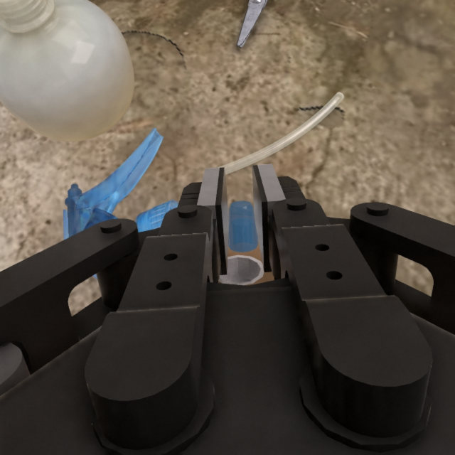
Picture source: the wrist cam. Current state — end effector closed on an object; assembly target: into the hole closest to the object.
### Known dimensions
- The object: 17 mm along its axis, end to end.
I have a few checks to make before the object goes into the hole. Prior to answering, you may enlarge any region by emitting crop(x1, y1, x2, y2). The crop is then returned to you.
crop(190, 160, 330, 300)
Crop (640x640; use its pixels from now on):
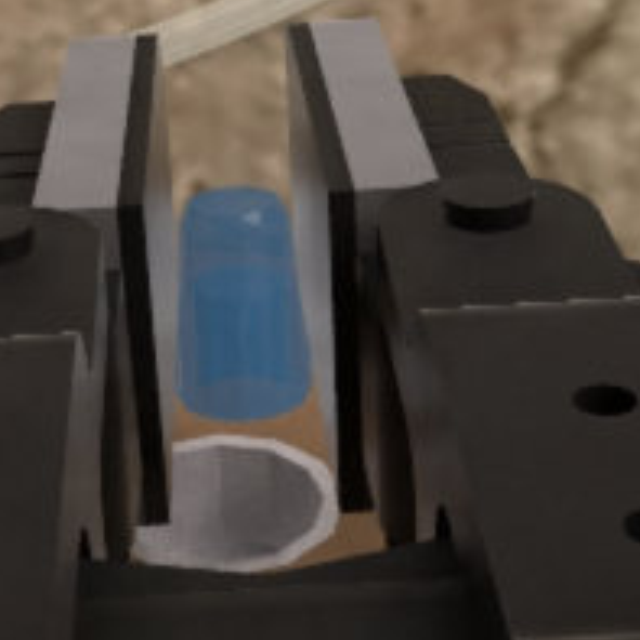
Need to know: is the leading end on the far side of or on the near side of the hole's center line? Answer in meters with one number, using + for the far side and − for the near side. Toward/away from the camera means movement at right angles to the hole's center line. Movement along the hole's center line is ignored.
+0.0019
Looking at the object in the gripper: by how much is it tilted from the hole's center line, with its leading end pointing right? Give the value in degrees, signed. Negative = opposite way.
+1
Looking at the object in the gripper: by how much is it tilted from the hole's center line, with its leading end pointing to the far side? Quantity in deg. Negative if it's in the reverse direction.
-8
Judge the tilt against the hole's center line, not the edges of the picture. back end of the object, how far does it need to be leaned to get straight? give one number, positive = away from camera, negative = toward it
-8°
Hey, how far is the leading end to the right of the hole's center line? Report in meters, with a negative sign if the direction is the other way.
+0.0023
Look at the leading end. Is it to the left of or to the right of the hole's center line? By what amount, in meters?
Right, 0.0023 m
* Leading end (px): [244, 395]
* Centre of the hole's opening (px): [221, 501]
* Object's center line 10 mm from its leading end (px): [237, 282]
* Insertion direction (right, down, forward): [0.05, 0.87, 0.49]
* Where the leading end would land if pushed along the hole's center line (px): [247, 487]
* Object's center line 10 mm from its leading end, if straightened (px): [239, 289]
